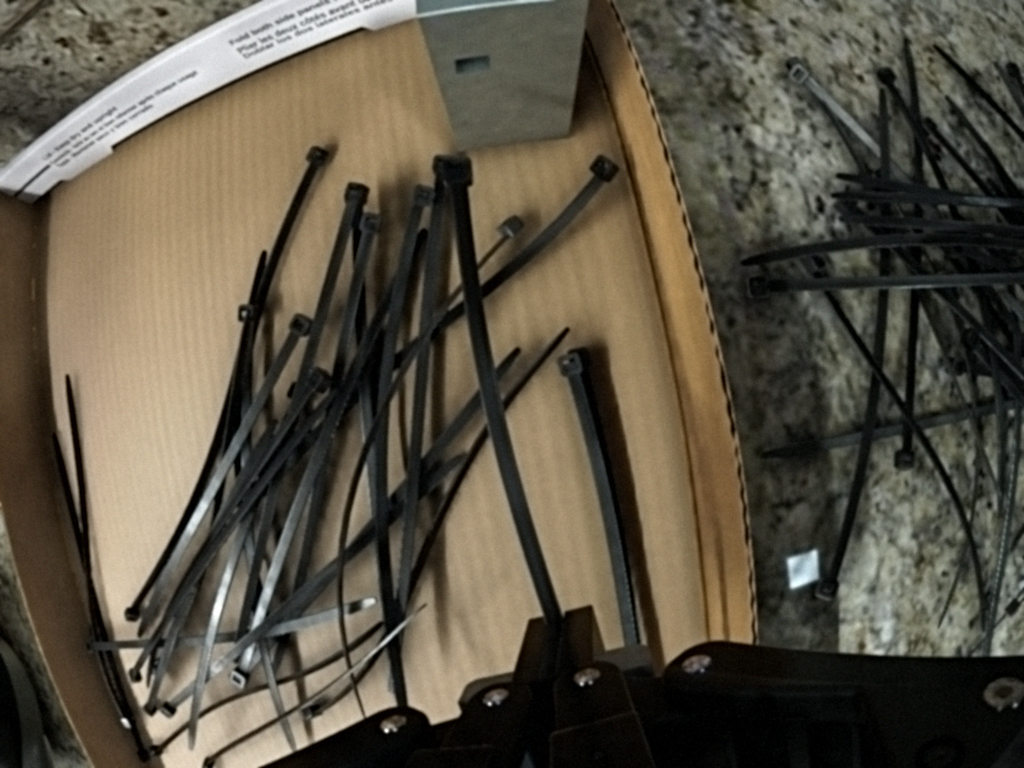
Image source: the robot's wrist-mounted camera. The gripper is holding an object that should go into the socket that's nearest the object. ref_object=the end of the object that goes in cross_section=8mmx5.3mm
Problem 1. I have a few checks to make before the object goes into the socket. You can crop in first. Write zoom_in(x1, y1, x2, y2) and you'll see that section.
zoom_in(300, 0, 590, 290)
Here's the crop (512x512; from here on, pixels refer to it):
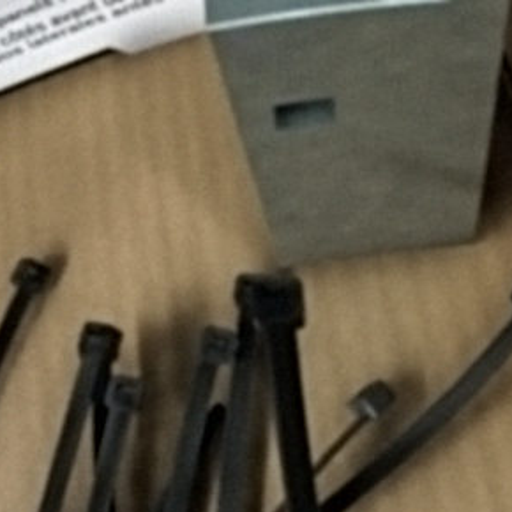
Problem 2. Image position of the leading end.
(274, 281)
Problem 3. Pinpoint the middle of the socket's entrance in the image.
(304, 114)
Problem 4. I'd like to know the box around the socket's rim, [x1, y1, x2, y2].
[269, 96, 338, 131]
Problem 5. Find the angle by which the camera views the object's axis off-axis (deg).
63°
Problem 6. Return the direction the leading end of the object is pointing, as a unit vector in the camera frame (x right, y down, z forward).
[-0.26, -0.96, 0.03]
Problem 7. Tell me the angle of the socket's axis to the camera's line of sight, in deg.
54°
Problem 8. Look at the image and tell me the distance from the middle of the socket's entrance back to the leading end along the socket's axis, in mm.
29.6 mm
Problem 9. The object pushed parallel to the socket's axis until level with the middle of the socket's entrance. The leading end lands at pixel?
(257, 119)
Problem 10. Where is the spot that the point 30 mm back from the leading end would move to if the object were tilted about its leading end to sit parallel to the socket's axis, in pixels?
(295, 477)
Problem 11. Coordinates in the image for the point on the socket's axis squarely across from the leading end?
(324, 275)
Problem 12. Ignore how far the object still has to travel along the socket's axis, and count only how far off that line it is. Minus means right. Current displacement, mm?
7.3 mm
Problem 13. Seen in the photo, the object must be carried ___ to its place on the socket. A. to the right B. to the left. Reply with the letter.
A
